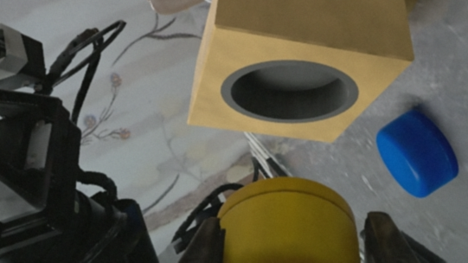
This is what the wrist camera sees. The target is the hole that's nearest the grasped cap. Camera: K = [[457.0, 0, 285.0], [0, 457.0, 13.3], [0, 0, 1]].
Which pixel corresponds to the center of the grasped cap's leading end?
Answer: (285, 227)

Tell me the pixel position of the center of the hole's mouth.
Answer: (289, 95)

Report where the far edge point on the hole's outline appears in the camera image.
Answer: (289, 119)

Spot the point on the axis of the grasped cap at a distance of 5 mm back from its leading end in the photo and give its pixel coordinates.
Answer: (285, 248)

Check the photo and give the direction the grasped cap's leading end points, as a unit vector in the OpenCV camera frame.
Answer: [0.00, -0.43, 0.90]

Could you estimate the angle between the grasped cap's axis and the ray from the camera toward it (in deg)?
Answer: 50.7 deg

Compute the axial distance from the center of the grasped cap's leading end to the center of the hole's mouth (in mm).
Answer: 36.7 mm

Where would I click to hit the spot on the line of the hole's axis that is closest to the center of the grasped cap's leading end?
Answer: (287, 236)

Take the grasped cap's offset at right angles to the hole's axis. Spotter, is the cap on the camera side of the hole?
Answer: Yes

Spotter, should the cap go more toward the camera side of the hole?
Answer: No

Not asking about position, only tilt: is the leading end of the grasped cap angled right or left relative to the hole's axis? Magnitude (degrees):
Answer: left, 0.7 deg

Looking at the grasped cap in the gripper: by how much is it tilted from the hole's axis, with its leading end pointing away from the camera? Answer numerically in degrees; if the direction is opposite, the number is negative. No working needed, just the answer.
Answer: 27.6

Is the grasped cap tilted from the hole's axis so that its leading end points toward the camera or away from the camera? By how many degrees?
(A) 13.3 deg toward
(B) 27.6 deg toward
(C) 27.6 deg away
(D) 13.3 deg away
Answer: C
